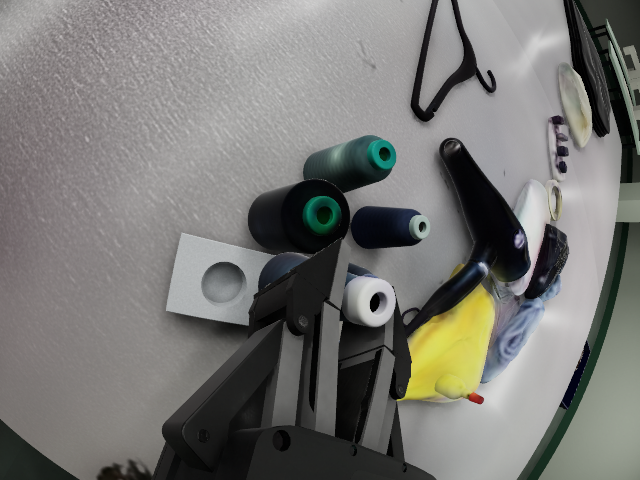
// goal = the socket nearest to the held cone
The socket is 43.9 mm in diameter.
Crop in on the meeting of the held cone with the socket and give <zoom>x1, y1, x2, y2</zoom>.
<zoom>160, 150, 420, 410</zoom>
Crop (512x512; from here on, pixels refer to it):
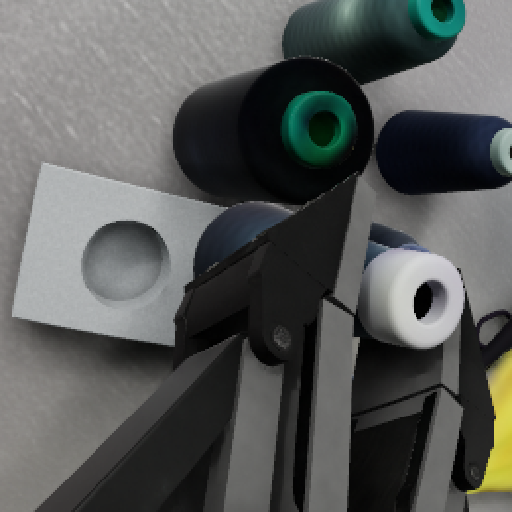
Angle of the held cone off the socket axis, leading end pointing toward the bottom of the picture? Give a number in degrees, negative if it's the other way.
+4
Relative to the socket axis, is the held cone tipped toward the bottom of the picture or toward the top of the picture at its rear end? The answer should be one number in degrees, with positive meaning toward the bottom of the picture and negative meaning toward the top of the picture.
-4
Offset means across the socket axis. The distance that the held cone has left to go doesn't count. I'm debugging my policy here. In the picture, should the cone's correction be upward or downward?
Downward
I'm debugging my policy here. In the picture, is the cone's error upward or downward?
Upward
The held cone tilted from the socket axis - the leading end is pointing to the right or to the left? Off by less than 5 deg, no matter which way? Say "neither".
neither
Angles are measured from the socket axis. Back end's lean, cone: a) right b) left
a
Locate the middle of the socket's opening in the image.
[126, 265]
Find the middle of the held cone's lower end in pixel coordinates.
[252, 266]
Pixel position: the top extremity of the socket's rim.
[125, 219]
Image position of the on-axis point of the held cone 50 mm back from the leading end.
[329, 282]
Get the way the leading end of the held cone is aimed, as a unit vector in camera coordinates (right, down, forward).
[-0.48, 0.04, 0.87]
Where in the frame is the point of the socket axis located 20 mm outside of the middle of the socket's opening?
[133, 273]
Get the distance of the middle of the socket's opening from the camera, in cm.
29.8 cm
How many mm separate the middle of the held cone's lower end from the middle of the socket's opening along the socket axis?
Unclear from nearly end-on: probably 86 to 117 mm. A look from the side would settle it.
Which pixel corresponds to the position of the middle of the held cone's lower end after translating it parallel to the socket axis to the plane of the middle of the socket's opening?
[179, 231]
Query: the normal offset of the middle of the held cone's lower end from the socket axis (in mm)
31 mm
